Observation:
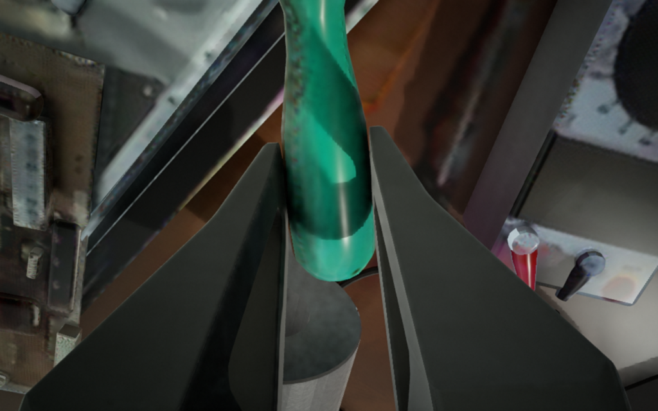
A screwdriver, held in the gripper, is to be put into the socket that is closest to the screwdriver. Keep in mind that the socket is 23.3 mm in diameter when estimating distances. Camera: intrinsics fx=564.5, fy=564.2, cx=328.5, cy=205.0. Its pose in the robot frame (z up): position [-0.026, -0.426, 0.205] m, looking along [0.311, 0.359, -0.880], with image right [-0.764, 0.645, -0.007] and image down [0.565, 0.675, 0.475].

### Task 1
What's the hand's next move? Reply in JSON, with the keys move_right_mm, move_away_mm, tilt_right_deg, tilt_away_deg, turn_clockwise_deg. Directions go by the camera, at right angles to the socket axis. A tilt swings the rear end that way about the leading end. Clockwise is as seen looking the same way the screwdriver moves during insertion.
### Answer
{"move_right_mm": -14.7, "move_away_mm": -0.2, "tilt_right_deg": 15, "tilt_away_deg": 9, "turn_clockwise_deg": 0}
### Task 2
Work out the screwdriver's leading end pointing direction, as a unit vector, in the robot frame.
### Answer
[0.59, 0.80, -0.12]
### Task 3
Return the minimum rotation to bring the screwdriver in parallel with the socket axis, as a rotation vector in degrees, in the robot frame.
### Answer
[4, -6, -15]
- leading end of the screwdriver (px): (335, 263)
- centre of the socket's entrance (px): (267, 308)
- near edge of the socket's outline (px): (259, 337)
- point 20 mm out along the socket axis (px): (279, 247)
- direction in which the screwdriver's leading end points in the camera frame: [0.07, 0.81, 0.58]
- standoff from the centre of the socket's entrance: 18.9 mm
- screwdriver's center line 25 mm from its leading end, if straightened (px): (357, 176)
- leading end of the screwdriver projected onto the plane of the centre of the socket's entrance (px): (320, 319)
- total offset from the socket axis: 14.7 mm
